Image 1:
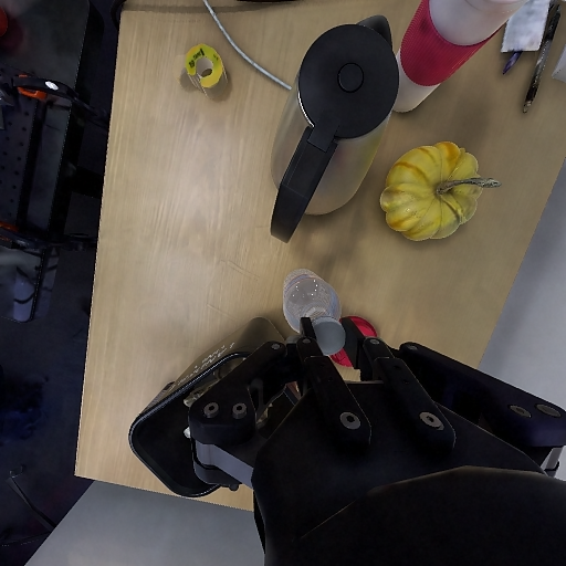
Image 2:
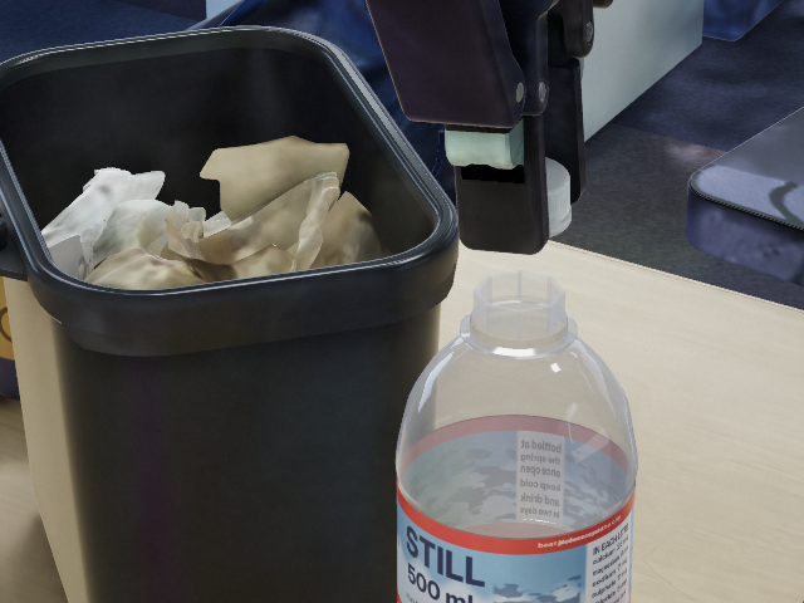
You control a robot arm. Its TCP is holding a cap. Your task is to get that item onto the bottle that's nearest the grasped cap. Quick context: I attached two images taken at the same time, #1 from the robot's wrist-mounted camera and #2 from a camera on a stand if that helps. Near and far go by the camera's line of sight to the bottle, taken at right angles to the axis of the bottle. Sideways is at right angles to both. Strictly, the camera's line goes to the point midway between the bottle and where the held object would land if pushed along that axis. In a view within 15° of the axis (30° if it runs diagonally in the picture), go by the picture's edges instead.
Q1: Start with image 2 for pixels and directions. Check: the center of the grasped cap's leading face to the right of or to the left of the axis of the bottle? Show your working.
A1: Leading end at (514, 217), bottle at (519, 290)
Gap along the axis ≈ 21.4 mm
Pushed straight on, it lands at (512, 292)
Its miss has a component of 6.3 px left
Scale that way ≈ 3.88 px/mm
Offset = 6.3 / 3.88 = 1.6 mm
Answer: Left
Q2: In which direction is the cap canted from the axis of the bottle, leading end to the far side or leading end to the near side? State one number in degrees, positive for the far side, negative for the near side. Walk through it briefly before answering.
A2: If it were straight, the cap would be seen about 64° from end-on
It's seen about 64° from end-on
Its rear end leans 64 - 64 = 0°
Answer: 0
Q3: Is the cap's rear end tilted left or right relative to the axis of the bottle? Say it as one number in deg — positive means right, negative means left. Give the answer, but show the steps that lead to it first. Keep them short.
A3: Leading end at (514, 217)
10 mm back along its center line: (515, 181)
If it were straight, that would be at (514, 181)
The difference has a component of 0.4 px right
At about 3.97 px/mm, that's 0.4 / 3.97 = 0.1 mm
Its rear end leans asin(0.1 / 10) = 1° that way, so its leading end points left
Answer: 1
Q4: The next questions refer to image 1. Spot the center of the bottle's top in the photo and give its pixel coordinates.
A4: (318, 321)
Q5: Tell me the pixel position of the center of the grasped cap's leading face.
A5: (324, 332)
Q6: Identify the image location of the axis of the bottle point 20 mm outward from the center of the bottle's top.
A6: (322, 330)
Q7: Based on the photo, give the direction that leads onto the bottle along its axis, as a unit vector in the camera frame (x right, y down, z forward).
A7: [0.01, -0.16, 0.99]
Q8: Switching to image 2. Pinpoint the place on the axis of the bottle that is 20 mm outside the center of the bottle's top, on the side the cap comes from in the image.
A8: (520, 221)
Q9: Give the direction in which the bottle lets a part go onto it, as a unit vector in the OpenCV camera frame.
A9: [0.01, 0.89, 0.46]
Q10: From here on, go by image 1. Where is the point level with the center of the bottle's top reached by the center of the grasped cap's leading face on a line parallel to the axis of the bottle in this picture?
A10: (320, 323)
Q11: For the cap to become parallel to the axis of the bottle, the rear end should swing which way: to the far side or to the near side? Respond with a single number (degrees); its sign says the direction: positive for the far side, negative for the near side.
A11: 1
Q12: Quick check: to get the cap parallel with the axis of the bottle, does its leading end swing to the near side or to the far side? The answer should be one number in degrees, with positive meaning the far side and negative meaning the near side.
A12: -1
